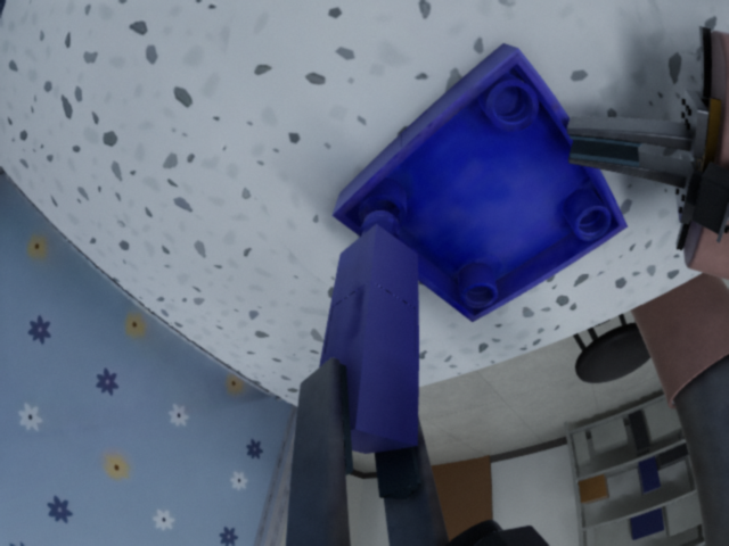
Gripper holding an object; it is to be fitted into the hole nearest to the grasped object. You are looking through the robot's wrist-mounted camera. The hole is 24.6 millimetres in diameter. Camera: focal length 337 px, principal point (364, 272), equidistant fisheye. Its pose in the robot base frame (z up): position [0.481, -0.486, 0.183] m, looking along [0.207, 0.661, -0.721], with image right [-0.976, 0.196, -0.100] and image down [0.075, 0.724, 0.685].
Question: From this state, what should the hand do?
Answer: Swing the object's rear end 5° nearer to the camera, pivoting on its leading end. Move the object 13.5 mm further from the camera. Then slide it straight in.
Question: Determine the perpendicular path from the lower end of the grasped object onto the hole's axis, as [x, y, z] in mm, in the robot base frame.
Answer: [3.2, 13.1, 0.0]
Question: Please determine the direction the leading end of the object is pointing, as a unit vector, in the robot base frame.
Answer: [-0.01, -0.08, -1.00]
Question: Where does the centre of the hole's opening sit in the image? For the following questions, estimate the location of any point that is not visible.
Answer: (382, 215)
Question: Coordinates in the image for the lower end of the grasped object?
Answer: (381, 223)
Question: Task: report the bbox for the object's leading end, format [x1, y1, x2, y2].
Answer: [364, 209, 398, 236]
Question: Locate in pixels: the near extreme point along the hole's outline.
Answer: (384, 199)
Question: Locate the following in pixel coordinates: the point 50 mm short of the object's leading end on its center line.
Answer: (375, 289)
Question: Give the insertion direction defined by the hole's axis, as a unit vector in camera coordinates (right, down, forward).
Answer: [0.10, -0.69, 0.72]
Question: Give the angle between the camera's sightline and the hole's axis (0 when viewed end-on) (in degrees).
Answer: 34°
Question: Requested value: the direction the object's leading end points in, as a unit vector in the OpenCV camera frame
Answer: [0.09, -0.74, 0.66]
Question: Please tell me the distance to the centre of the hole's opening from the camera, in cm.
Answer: 23.2 cm
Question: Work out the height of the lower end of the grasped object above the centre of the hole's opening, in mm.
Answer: 29.3 mm
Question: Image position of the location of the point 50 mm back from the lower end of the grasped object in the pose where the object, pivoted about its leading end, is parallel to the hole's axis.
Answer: (374, 283)
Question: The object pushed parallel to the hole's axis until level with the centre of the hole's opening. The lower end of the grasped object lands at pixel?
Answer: (383, 198)
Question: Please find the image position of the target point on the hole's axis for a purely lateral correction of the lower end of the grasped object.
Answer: (379, 241)
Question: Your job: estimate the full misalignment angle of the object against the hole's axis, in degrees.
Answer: 5°
